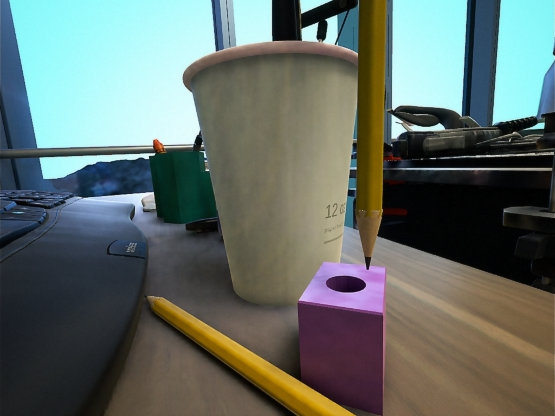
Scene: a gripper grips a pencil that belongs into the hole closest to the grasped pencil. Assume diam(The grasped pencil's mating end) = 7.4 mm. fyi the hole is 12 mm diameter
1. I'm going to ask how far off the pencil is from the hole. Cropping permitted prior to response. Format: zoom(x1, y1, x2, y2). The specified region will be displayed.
zoom(260, 160, 430, 330)
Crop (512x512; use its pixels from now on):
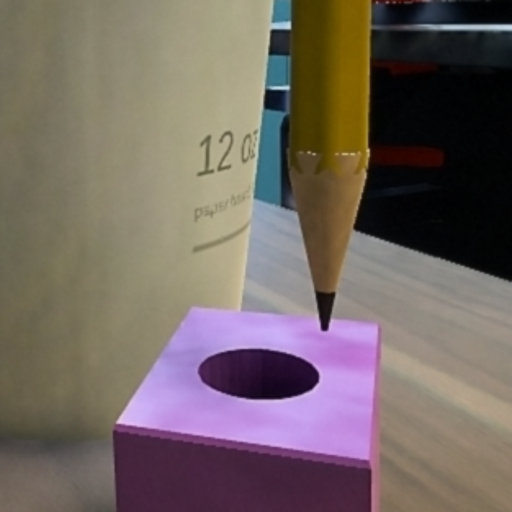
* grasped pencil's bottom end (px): (324, 330)
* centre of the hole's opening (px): (257, 372)
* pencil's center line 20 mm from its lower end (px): (328, 123)
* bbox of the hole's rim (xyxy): [198, 348, 319, 399]
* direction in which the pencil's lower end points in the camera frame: [0.02, 0.99, 0.10]
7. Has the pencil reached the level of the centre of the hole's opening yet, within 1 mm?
no
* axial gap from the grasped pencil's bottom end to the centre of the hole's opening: 5.7 mm
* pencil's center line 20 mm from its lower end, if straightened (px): (323, 124)
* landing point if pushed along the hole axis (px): (324, 386)
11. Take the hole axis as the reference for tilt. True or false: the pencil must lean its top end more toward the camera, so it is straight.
True
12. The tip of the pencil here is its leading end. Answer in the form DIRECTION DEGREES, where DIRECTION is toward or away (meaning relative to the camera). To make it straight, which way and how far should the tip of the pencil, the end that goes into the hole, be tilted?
away 4
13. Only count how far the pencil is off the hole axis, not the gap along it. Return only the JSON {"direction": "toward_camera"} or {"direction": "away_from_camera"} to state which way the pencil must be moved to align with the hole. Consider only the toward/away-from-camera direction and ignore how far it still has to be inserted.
{"direction": "away_from_camera"}
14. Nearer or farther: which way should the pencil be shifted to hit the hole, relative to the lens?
Farther
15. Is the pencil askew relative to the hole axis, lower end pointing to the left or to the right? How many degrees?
left, 1°
